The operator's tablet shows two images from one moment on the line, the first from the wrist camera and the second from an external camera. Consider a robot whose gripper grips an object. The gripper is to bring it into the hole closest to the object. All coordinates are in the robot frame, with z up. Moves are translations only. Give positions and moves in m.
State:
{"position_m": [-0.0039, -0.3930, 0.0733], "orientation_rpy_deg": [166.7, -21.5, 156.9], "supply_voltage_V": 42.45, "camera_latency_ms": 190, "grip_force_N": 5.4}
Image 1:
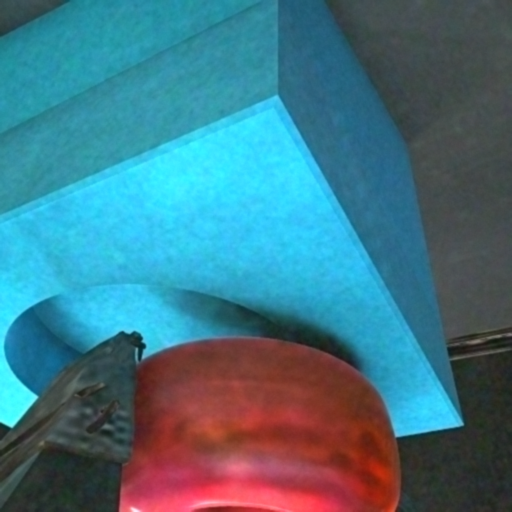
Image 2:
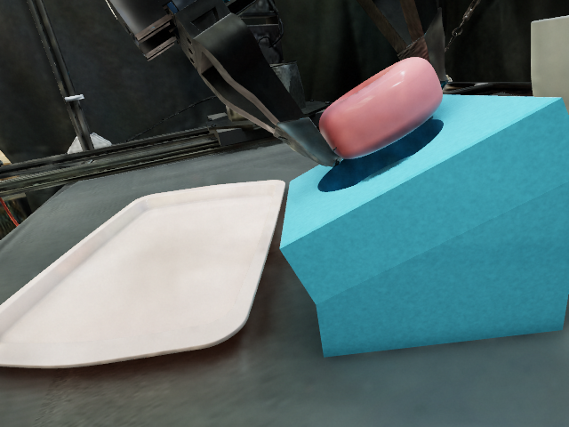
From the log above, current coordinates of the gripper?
[-0.0039, -0.3930, 0.0733]
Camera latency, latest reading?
190 ms
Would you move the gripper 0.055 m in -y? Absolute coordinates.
[-0.0039, -0.4480, 0.0733]
